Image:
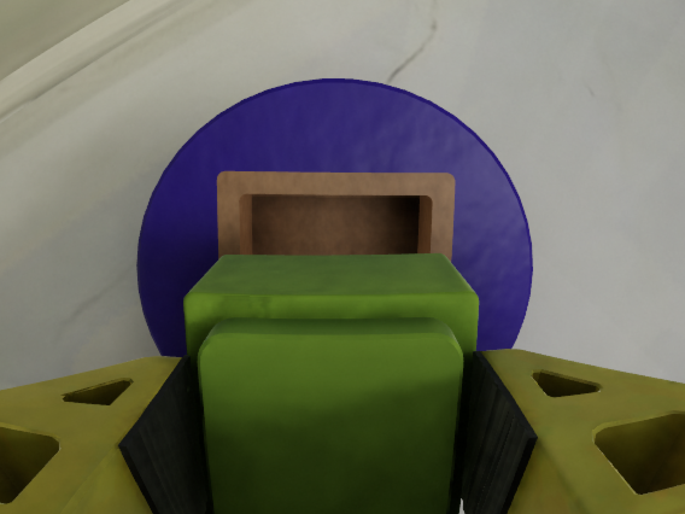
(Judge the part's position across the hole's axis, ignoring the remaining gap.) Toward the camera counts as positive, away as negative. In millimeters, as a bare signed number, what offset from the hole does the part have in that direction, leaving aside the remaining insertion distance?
-4.0

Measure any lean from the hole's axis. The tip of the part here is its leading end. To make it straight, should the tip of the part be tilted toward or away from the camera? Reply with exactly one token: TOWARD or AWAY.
TOWARD
